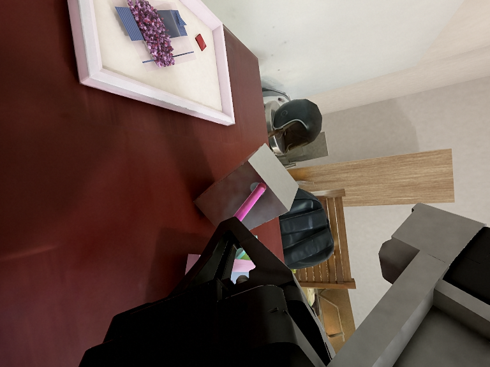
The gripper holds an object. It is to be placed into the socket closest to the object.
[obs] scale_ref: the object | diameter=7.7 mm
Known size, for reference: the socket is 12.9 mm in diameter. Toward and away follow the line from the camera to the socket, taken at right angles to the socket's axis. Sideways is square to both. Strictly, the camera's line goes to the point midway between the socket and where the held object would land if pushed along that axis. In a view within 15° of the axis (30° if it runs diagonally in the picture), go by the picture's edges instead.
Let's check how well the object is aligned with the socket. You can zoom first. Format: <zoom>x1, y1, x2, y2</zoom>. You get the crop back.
<zoom>190, 150, 290, 250</zoom>
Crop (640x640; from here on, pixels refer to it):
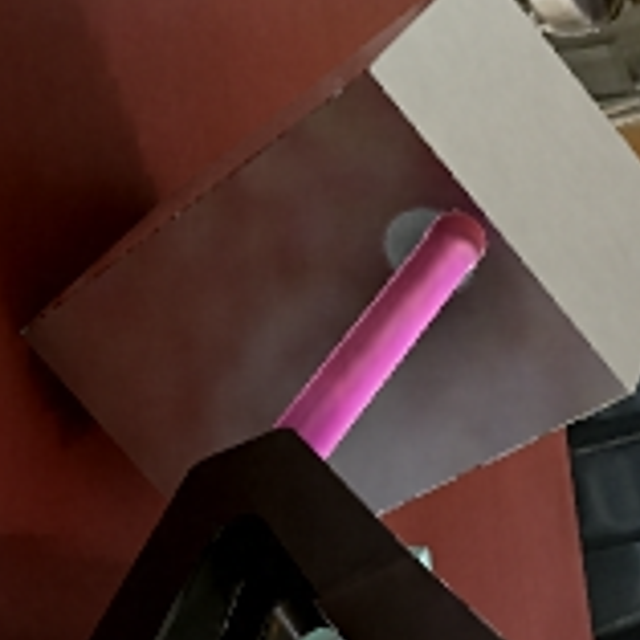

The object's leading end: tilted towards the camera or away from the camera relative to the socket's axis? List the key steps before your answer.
Leading end at x=465, y=228
30 mm back along its center line: x=340, y=390
If it were straight, that would be at x=385, y=349
The difference has a component of 72.6 px away from the camera
At about 6.37 px/mm, that's 72.6 / 6.37 = 11.4 mm
Its tail end leans asin(11.4 / 30) = 22° that way, so its leading end points towards the camera
Answer: towards

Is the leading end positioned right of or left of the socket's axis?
right

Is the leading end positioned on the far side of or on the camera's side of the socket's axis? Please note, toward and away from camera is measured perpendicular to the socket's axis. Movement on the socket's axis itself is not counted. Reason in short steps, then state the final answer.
Leading end at x=465, y=228, socket at x=429, y=251
Gap along the axis ≈ 1.3 mm
Pushed straight in, it lands at x=468, y=223
Its miss has a component of 45.3 px towards the camera
Scale that way ≈ 6.08 px/mm
Offset = 45.3 / 6.08 = 7.5 mm
Answer: camera's side

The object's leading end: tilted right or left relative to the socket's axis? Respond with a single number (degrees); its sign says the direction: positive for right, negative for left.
+3

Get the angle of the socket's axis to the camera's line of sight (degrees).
36

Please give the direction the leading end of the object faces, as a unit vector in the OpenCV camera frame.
[0.55, -0.65, 0.52]

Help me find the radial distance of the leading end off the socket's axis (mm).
7.8
